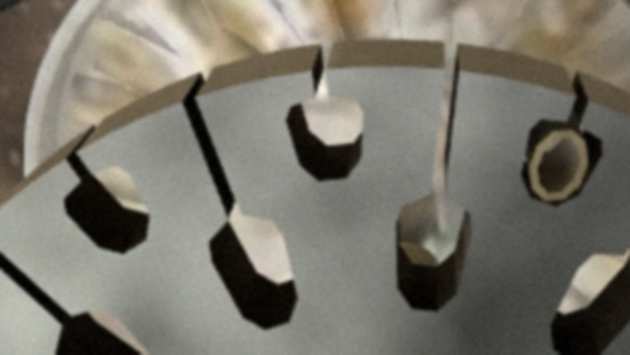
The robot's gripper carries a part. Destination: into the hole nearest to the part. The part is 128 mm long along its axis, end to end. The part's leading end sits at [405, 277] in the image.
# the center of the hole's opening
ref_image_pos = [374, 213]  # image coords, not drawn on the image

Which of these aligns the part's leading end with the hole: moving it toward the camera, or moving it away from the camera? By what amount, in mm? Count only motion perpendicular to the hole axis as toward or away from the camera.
toward, 4.0 mm
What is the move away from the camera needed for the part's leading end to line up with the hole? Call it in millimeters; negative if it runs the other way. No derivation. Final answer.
-4.0
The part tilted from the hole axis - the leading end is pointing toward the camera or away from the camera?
away
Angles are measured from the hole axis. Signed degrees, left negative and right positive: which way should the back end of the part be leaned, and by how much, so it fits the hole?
-4°
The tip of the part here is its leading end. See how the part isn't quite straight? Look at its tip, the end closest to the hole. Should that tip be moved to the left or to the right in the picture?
Right
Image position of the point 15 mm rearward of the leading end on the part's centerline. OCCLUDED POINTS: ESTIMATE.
[403, 314]
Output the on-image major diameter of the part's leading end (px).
74 px
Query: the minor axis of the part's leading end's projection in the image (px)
70 px
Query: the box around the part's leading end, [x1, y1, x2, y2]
[368, 241, 442, 312]
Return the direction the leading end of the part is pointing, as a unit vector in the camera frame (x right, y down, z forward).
[0.00, -0.15, 0.99]
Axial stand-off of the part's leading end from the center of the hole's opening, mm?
10.2 mm
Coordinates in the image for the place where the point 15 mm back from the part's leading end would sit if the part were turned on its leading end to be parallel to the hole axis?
[393, 334]
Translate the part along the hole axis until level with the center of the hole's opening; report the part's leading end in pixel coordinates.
[413, 242]
